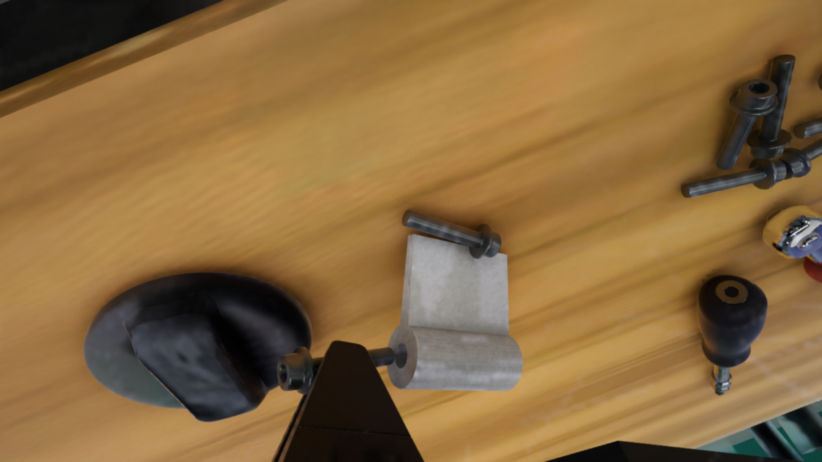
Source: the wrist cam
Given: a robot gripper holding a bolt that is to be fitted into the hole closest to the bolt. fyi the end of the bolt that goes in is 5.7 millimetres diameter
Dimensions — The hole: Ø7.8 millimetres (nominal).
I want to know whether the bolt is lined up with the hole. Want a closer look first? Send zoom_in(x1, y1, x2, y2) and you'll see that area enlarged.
zoom_in(340, 310, 440, 410)
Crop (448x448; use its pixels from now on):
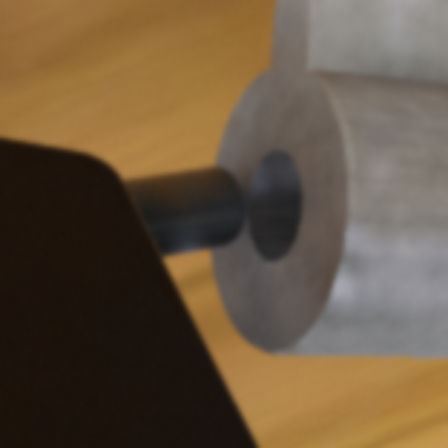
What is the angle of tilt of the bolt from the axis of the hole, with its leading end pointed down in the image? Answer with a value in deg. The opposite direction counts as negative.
-10
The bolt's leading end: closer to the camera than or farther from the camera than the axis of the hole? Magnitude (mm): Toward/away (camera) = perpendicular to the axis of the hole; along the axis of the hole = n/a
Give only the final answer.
3.9 mm farther
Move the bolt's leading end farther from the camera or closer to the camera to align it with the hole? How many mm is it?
3.9 mm closer
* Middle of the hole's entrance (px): (274, 205)
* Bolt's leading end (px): (224, 204)
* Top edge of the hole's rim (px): (278, 148)
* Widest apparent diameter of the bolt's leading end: 81 px
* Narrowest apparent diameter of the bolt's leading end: 44 px
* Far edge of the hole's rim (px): (248, 203)
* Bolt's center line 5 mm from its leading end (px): (167, 214)
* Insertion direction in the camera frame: [0.85, 0.19, 0.48]
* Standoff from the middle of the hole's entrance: 2.1 mm
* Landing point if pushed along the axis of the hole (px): (248, 206)
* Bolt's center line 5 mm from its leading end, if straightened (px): (163, 201)
